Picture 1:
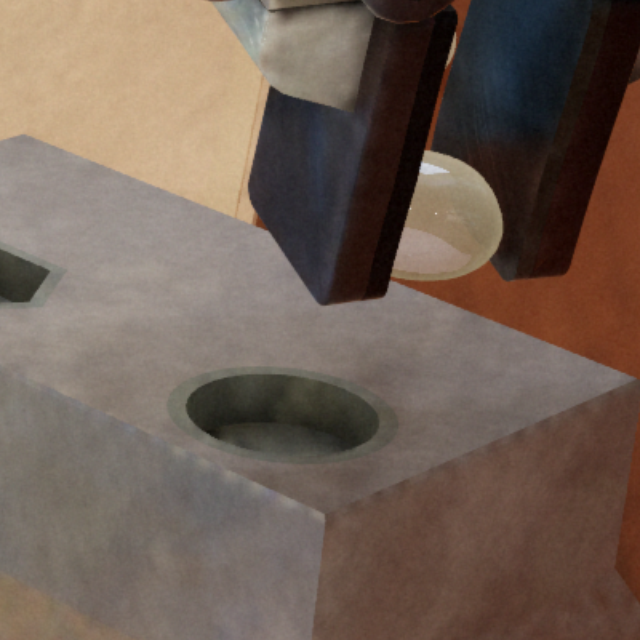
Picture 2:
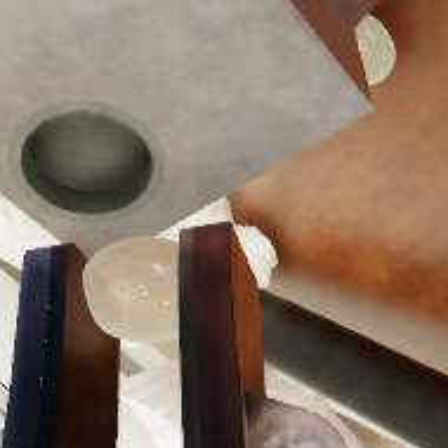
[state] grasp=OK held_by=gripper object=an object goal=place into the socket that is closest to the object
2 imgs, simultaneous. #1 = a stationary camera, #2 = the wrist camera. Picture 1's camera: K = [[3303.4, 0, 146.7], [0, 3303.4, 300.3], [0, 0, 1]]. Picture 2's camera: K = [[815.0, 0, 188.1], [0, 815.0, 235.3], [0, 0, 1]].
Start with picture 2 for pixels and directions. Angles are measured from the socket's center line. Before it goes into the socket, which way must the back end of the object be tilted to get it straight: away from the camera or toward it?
The back end must be tilted 8.0° toward the camera.
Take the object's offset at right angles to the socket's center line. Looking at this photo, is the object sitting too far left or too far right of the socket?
It's sitting too far right.
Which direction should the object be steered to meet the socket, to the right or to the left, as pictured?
It should be steered to the left.
